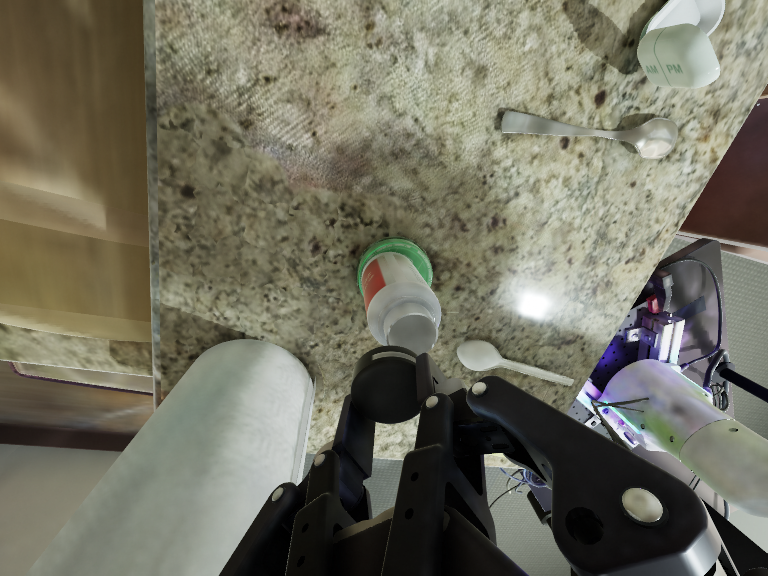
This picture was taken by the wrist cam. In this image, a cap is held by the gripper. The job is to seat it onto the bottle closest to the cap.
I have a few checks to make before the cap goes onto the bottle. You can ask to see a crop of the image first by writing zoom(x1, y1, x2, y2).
zoom(310, 290, 470, 450)
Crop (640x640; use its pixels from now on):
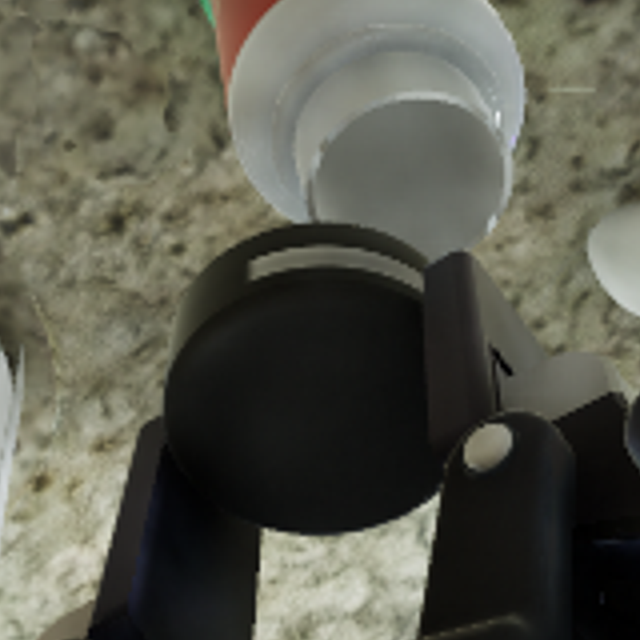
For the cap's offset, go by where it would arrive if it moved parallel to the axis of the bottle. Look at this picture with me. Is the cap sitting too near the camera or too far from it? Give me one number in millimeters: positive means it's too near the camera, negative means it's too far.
-6.2 mm
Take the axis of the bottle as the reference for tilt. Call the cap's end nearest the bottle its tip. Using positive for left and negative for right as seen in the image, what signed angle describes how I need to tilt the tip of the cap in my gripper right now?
5°
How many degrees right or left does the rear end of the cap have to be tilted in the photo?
5° right.
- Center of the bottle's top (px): [410, 185]
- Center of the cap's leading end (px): [318, 345]
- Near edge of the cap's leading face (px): [279, 224]
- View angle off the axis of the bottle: 34°
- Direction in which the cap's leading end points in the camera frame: [-0.02, -0.38, 0.93]
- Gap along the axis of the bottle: 20.7 mm
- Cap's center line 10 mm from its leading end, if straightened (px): [329, 396]
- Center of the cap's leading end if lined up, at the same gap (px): [443, 268]
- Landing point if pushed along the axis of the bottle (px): [299, 255]
